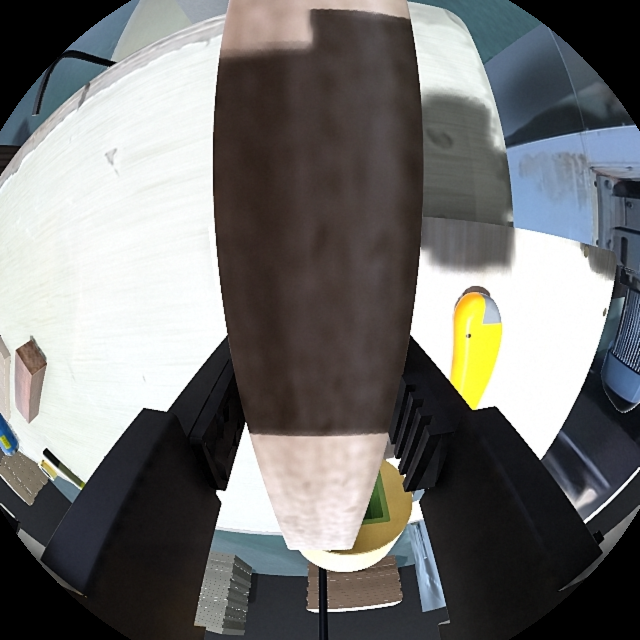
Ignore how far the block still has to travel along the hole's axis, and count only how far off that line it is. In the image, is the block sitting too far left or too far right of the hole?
Left

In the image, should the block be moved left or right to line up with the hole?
Right

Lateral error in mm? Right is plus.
-14.9 mm

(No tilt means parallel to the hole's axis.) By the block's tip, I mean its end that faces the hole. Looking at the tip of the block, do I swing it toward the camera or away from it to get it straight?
Toward

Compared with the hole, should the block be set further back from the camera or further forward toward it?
Further back
